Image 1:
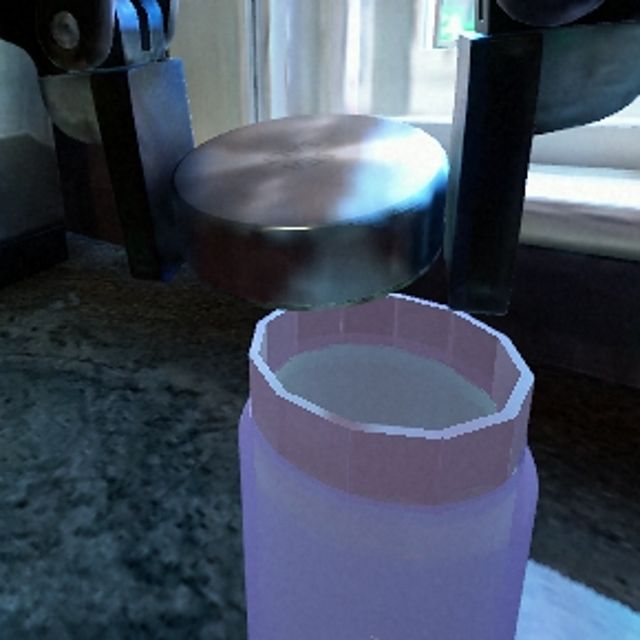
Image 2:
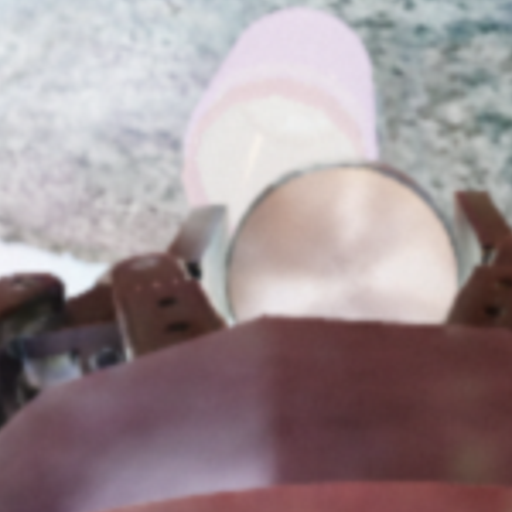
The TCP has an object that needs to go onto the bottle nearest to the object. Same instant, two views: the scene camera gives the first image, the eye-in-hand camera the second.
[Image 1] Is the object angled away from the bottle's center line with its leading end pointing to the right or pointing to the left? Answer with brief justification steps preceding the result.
Leading end at (305, 229)
10 mm back along its center line: (301, 178)
If it were straight, that would be at (305, 174)
The difference has a component of 2.6 px to the left
At about 5.94 px/mm, that's 2.6 / 5.94 = 0.4 mm
Its rear end leans asin(0.4 / 10) = 2° that way, so its leading end points to the right
Answer: right
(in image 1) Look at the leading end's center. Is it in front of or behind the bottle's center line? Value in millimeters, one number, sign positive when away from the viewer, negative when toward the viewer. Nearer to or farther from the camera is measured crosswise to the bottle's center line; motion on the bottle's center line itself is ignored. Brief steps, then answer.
Image 1: leading end at (305, 229), bottle at (379, 345)
Image 2: leading end at (343, 268), bottle at (274, 180)
Let g be the gap along the axis, d the offset away from image 1's camera, and s the offset to the right in image 1
s ≈ -11.9 mm
In image 1 it looks 18.6 mm out along the axis: 0.86 g + 0.5 d + 0.04 s = 18.6
In image 2 it looks 13.7 mm out along the axis: 0.36 g + 0.85 d + 0.39 s = 13.7
Solving: g = 12.8 mm, d = 16.2 mm
Answer: 16.2
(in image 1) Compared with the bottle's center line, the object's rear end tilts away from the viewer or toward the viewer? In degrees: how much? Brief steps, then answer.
Leading end at (305, 229)
10 mm back along its center line: (301, 178)
If it were straight, that would be at (305, 174)
The difference has a component of 3.2 px toward the viewer
At about 1.28 px/mm, that's 3.2 / 1.28 = 2.5 mm
Its rear end leans asin(2.5 / 10) = 14° that way, so its leading end points away from the viewer
Answer: toward, 14 degrees
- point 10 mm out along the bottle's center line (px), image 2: (269, 198)
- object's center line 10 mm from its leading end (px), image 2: (343, 278)
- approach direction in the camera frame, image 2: [0.04, -0.45, 0.89]
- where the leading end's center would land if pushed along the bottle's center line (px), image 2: (344, 242)
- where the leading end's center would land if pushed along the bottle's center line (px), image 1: (305, 294)
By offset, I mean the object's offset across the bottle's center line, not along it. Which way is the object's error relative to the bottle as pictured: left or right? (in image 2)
Right
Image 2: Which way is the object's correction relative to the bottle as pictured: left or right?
Left
